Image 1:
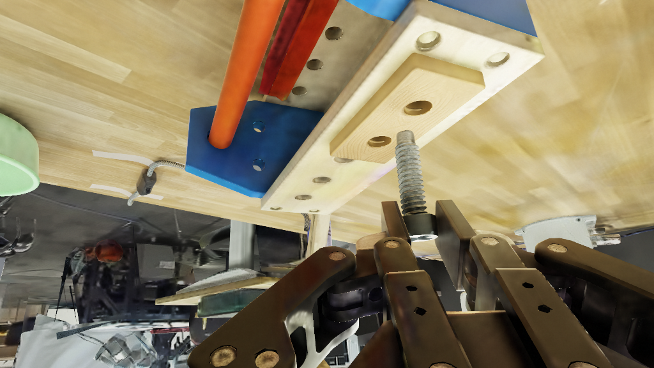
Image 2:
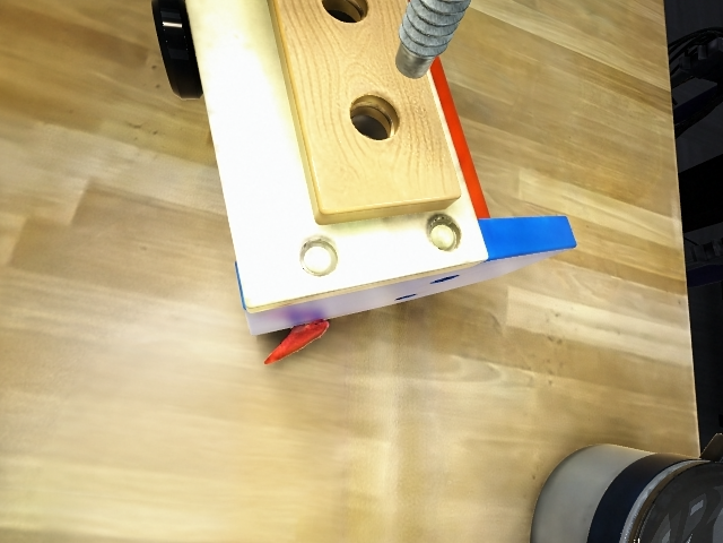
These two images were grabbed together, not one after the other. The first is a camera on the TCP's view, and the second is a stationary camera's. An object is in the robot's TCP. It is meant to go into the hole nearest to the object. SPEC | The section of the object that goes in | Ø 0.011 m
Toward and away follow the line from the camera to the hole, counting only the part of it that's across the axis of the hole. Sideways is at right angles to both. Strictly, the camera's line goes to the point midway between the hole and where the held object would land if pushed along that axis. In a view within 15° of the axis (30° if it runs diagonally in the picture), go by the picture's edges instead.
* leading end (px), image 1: [404, 133]
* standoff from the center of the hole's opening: 12.4 mm
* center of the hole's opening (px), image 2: [374, 116]
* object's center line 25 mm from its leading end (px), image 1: [410, 182]
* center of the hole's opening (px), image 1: [418, 108]
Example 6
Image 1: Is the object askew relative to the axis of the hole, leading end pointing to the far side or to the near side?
near side
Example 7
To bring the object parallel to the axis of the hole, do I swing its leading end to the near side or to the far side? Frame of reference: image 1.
far side
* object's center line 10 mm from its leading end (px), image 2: [426, 28]
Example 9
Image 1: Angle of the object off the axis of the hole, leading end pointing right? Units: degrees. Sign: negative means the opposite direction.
1
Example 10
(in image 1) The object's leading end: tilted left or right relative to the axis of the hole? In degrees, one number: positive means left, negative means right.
-1
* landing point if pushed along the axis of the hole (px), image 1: [401, 111]
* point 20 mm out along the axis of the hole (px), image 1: [424, 145]
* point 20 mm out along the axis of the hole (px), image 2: [402, 58]
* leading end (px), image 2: [410, 66]
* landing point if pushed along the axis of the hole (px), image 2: [392, 100]
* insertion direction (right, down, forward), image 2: [-0.26, 0.23, 0.94]
